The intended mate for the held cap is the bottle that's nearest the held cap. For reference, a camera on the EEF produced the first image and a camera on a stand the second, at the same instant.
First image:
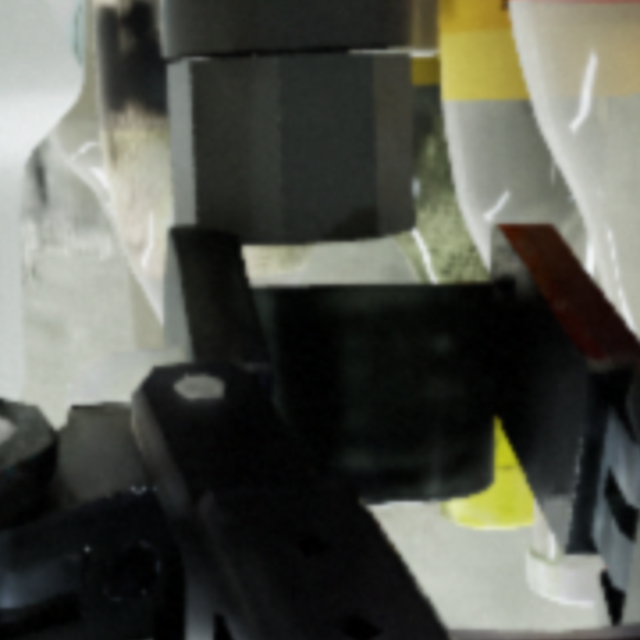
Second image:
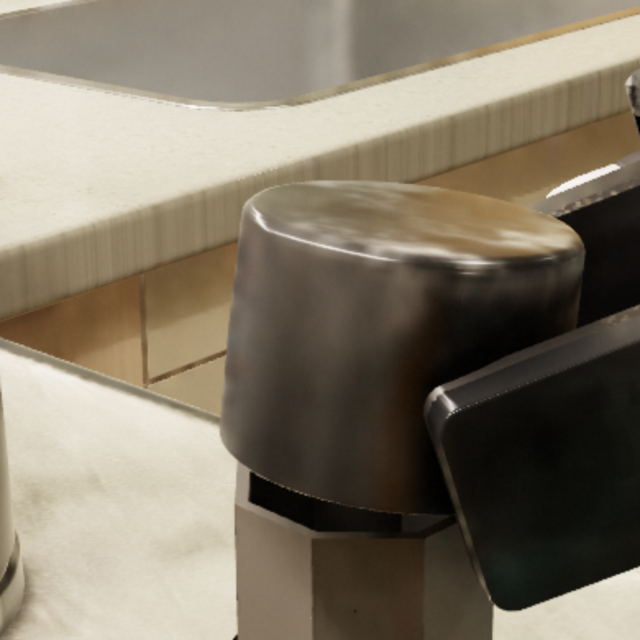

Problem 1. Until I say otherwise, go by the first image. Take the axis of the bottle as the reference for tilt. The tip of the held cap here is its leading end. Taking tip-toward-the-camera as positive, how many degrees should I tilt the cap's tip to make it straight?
7 degrees
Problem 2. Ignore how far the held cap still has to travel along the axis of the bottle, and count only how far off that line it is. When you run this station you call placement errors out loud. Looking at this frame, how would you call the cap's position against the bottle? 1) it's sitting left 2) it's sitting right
2
